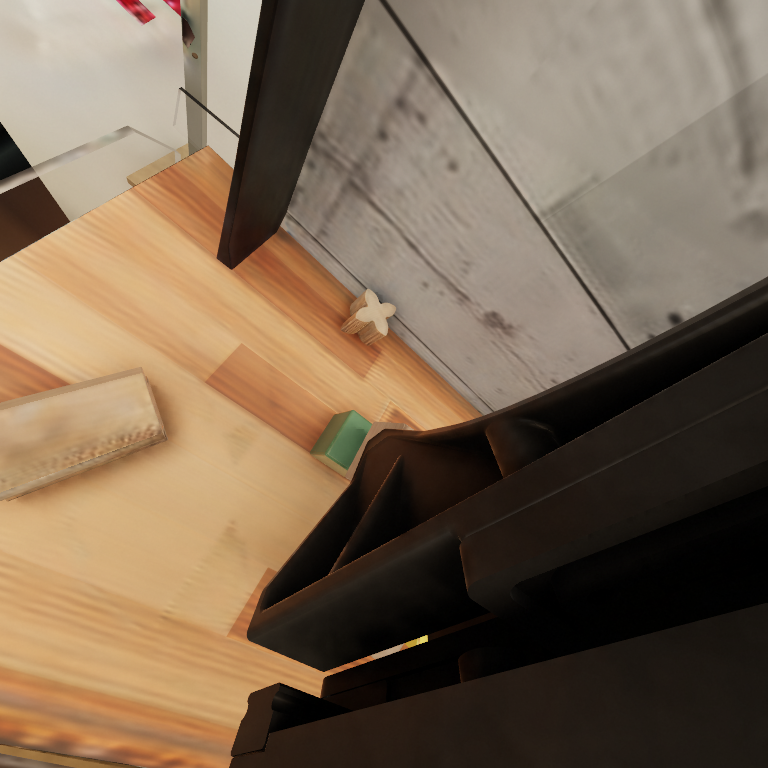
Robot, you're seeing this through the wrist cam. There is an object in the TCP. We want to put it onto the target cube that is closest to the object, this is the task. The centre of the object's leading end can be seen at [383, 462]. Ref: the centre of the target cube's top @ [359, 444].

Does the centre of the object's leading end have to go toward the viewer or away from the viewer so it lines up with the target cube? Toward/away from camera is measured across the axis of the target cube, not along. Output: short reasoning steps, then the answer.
Leading end at [383, 462], target cube at [359, 444]
Gap along the axis ≈ 21.1 mm
Pushed straight on, it lands at [363, 460]
Its miss has a component of 5.4 px away from the viewer
Scale that way ≈ 1.62 px/mm
Offset = 5.4 / 1.62 = 3.3 mm
=> toward
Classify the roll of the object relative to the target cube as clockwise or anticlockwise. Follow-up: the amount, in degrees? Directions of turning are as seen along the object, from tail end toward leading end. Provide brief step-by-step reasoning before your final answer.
Across its leading end, its midline runs from [369, 490] to [396, 435]
Matched to the target cube, that would run from [367, 489] to [397, 436]
So it's rolled about 4° anticlockwise
=> anticlockwise, 4°
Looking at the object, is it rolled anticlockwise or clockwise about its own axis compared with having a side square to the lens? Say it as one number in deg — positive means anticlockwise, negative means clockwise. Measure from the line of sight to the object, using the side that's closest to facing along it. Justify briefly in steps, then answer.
Across its leading end, its midline runs from [369, 490] to [396, 435]
Square to the camera, that would run from [373, 492] to [392, 433]
So it's rolled about 10° clockwise
=> -10
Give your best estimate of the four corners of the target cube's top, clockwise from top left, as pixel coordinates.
[353, 408], [389, 436], [365, 482], [324, 454]
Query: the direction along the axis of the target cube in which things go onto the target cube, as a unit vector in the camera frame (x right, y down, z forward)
[-0.51, 0.17, 0.84]
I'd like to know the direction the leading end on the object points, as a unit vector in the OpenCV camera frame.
[-0.47, 0.08, 0.88]
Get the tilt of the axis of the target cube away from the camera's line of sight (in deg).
26°
